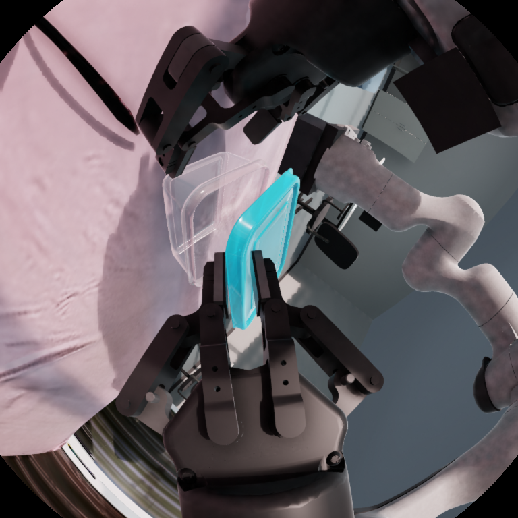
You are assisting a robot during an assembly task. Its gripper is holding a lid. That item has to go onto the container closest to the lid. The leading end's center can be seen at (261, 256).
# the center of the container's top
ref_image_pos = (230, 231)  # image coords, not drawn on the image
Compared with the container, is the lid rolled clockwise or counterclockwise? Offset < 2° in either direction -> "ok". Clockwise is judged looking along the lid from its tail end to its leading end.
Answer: ok
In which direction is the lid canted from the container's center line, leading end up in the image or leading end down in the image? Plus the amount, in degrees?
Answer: 14° down
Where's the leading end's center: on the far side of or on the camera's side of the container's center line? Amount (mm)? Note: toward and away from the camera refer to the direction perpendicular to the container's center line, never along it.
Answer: Hard to tell from this view: somewhere between 8 mm to the camera's side and 3 mm to the far side. A closer look or another angle would help.
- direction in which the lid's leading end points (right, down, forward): [-0.88, -0.38, 0.27]
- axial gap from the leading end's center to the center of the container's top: 43 mm
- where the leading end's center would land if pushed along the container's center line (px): (227, 230)
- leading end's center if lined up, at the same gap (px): (262, 256)
